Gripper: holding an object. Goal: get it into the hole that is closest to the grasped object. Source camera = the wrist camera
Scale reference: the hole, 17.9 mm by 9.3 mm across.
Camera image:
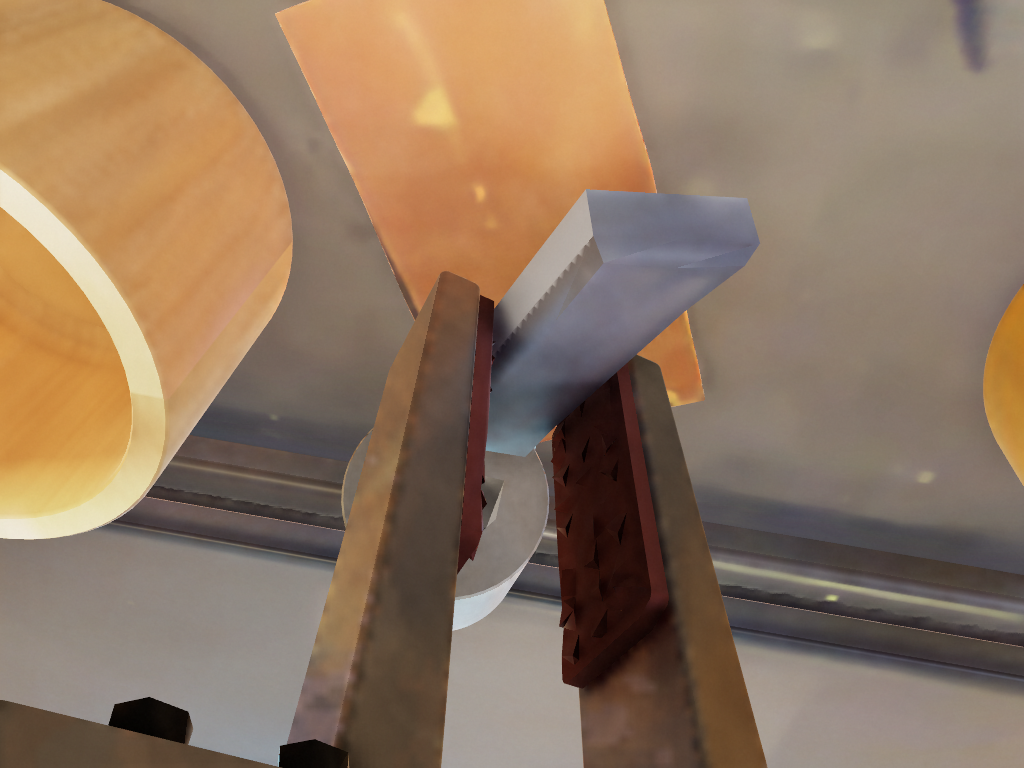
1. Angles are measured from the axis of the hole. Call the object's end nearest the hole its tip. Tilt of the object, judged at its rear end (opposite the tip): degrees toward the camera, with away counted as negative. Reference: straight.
-8°

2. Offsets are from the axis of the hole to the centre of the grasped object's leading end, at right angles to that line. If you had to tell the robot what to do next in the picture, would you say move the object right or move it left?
I'd say move it left.

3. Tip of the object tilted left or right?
Left

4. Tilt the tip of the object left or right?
Right

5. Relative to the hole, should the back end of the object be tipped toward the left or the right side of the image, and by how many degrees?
Toward the left side, 17 degrees

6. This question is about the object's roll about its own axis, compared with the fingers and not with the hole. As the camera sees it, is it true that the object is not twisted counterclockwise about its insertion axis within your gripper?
No

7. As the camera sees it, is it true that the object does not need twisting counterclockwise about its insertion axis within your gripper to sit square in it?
Yes

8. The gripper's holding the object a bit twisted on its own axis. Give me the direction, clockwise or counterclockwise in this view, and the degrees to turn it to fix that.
Clockwise, 15°

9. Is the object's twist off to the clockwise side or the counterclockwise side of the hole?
counterclockwise

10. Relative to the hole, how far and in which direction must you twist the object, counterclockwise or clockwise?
Twist it 15° clockwise.

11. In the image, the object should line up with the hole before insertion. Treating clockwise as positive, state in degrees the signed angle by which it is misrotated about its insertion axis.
-15°

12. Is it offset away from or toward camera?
Away

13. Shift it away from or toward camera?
Toward

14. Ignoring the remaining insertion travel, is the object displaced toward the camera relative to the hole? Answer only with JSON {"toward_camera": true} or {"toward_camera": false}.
{"toward_camera": false}
